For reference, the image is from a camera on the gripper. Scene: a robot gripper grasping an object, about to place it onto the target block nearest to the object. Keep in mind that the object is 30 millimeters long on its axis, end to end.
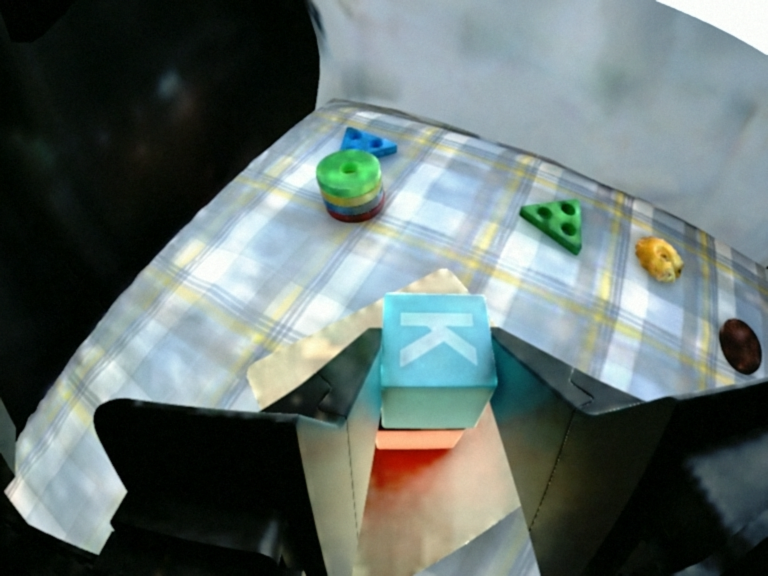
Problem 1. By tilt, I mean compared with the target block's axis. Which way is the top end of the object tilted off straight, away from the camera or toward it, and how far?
Away from the camera, 6 degrees

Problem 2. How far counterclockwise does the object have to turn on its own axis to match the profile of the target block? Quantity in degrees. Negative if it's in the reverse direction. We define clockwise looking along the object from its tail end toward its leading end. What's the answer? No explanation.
1

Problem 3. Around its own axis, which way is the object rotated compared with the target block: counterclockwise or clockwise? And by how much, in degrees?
clockwise, 1 degree

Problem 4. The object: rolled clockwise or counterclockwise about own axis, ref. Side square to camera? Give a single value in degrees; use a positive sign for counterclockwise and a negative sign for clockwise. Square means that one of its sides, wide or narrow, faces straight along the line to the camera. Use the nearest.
10
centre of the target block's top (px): [419, 387]
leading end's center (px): [428, 387]
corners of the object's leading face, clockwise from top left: [385, 348], [469, 349], [475, 429], [382, 428]
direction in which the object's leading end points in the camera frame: [0.02, 0.65, 0.76]
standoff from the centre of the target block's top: 0.0015 m
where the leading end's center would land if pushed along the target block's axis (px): [428, 388]
